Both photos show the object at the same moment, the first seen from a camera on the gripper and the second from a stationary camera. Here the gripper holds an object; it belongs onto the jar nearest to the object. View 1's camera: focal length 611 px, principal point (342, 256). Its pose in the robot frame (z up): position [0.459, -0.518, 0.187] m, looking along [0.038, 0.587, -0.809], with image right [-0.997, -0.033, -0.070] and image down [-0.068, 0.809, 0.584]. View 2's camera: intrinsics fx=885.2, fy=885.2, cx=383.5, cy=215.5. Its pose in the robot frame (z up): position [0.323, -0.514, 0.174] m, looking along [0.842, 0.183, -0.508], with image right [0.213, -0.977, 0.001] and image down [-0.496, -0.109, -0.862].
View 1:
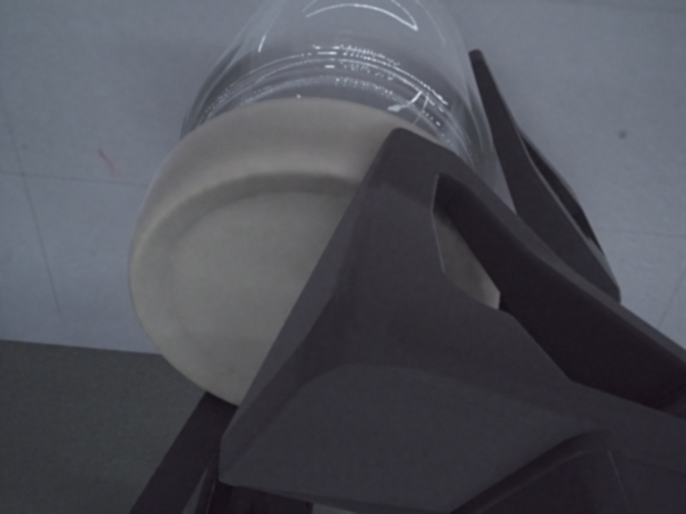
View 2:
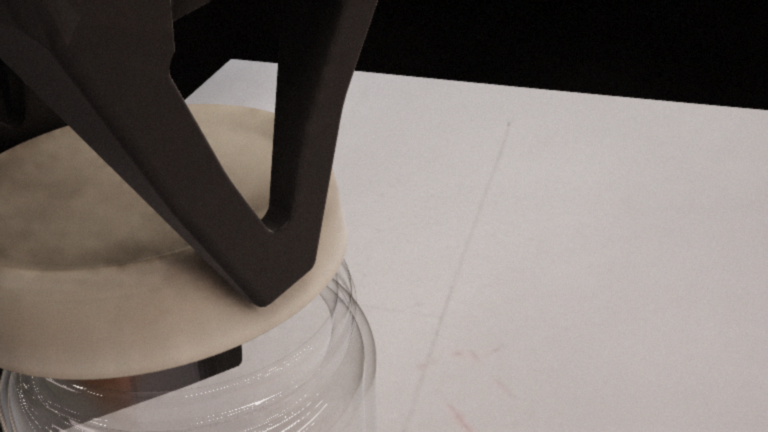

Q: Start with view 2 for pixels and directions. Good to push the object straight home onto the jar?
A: Not yet. Tilt the object's rear end 4° right and 3° toward the camera, pivoting on its leading end. Move the object 5.0 mm right and 4.6 mm toward the camera. Then push it straight on.
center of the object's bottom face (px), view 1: (318, 259)
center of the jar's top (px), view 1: (328, 224)
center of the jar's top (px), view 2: (183, 284)
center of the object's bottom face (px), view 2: (155, 255)
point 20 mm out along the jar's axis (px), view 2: (172, 205)
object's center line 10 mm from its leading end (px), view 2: (145, 215)
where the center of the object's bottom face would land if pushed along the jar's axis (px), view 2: (158, 277)
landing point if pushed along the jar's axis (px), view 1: (321, 246)
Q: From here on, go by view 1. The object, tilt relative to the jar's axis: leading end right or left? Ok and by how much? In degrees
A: 0°
